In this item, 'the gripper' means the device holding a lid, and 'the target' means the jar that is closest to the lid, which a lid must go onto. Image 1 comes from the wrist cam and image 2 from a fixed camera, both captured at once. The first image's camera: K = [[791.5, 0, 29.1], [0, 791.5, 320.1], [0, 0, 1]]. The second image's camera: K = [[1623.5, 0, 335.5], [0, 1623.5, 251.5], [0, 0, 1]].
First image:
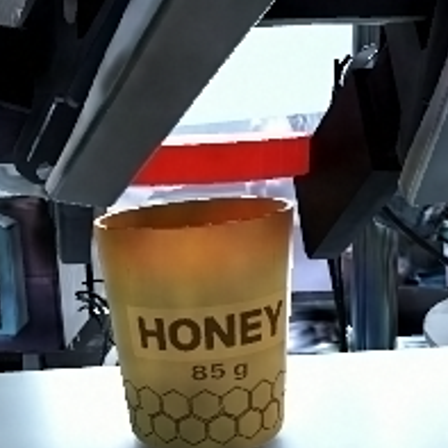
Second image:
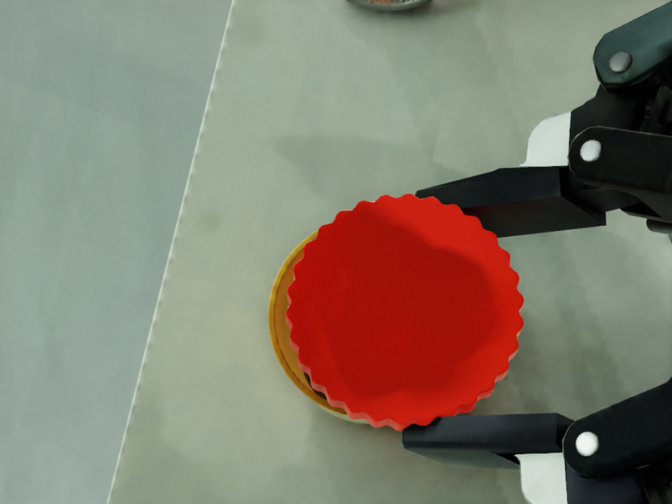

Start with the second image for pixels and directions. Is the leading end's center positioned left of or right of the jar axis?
right
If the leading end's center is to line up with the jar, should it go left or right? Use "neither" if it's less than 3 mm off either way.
left
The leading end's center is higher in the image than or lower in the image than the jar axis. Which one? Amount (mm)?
lower, 1.6 mm
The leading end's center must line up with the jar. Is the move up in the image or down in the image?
up
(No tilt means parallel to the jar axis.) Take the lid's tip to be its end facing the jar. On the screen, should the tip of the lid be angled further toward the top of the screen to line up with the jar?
Yes
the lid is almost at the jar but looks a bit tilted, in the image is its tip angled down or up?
its tip is angled down.
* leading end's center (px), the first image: [189, 175]
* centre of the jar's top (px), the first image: [190, 211]
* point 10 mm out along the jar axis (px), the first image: [188, 166]
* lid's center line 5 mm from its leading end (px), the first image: [189, 151]
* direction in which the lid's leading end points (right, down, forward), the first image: [0.05, 0.97, 0.25]
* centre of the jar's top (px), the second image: [370, 315]
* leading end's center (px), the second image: [403, 315]
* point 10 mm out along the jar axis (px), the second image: [371, 306]
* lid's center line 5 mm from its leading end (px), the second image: [404, 309]
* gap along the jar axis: 8.8 mm
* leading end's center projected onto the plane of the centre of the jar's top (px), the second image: [401, 322]
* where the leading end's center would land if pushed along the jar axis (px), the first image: [191, 215]
